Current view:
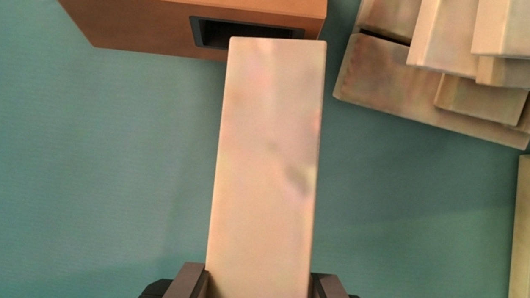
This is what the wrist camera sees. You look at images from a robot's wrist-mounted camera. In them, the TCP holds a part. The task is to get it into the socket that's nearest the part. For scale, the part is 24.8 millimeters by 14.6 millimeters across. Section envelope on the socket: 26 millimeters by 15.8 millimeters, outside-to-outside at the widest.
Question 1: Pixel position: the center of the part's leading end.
(279, 48)

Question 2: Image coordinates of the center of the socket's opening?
(247, 38)

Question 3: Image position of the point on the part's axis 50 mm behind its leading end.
(262, 237)

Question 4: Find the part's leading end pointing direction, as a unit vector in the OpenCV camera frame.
[0.09, -0.98, 0.15]

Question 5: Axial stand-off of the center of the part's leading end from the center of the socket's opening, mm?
4.2 mm

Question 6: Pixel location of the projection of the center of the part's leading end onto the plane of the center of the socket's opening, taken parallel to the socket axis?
(281, 34)

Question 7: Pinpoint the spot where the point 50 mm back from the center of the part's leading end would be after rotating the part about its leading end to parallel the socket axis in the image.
(262, 237)

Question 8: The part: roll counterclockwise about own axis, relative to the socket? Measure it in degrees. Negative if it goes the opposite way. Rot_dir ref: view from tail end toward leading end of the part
9

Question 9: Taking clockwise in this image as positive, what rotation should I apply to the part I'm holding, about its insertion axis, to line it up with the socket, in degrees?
+9°

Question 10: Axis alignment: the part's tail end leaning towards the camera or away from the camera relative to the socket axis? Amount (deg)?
away, 3 degrees

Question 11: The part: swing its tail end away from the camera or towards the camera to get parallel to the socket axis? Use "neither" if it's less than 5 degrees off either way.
neither

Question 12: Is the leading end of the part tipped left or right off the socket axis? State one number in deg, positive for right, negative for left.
0

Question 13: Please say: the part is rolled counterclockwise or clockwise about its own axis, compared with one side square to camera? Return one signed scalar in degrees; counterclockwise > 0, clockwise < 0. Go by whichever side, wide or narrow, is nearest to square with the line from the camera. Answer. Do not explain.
6

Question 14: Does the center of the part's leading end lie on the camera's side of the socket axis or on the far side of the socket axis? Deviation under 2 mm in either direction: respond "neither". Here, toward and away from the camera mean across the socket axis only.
camera's side

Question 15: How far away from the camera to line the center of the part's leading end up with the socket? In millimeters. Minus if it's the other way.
4.6
